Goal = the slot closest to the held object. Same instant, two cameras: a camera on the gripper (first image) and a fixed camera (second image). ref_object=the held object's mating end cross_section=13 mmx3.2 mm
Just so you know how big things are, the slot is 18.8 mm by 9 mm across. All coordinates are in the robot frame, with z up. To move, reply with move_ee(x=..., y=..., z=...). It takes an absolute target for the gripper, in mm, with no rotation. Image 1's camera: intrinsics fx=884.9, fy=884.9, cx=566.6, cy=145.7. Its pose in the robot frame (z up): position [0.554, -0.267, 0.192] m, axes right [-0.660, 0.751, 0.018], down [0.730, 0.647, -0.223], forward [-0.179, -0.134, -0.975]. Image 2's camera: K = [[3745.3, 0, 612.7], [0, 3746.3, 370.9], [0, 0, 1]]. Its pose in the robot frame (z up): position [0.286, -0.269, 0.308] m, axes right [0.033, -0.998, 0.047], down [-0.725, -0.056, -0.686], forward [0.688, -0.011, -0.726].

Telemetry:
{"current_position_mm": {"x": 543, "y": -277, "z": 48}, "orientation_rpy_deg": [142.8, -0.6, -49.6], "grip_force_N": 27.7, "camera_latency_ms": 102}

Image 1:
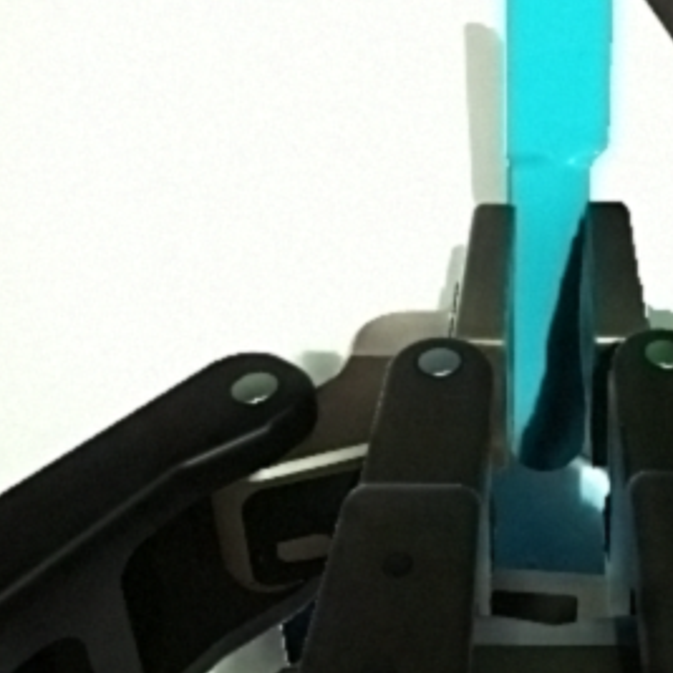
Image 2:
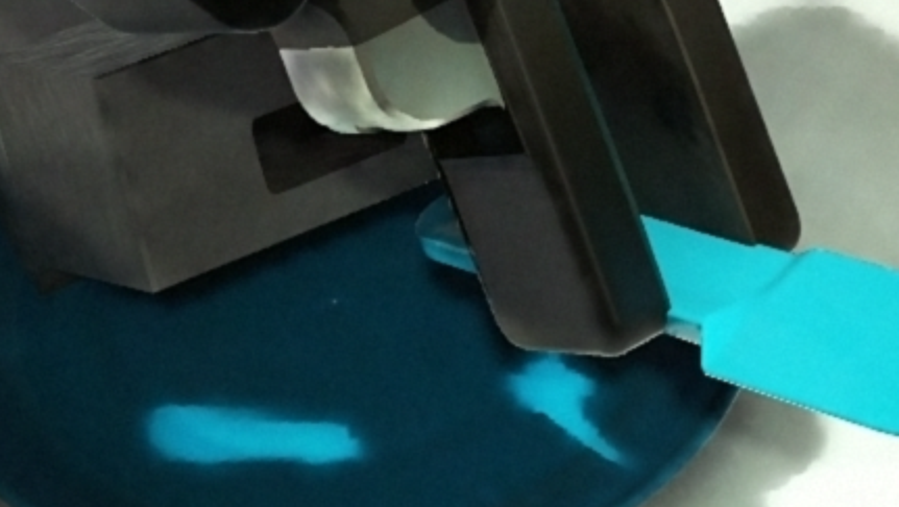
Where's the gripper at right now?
{"x": 543, "y": -277, "z": 48}
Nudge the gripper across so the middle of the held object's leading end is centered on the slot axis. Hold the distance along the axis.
move_ee(x=547, y=-278, z=52)
